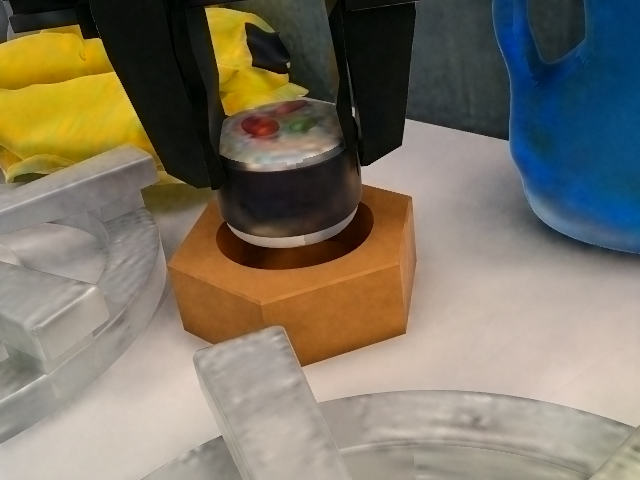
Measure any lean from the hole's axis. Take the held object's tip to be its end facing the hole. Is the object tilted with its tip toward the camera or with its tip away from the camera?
It's tilted 4° with its tip away from the camera.
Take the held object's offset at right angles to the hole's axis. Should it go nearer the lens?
Yes
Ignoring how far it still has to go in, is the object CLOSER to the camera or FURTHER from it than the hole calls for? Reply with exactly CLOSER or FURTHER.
FURTHER
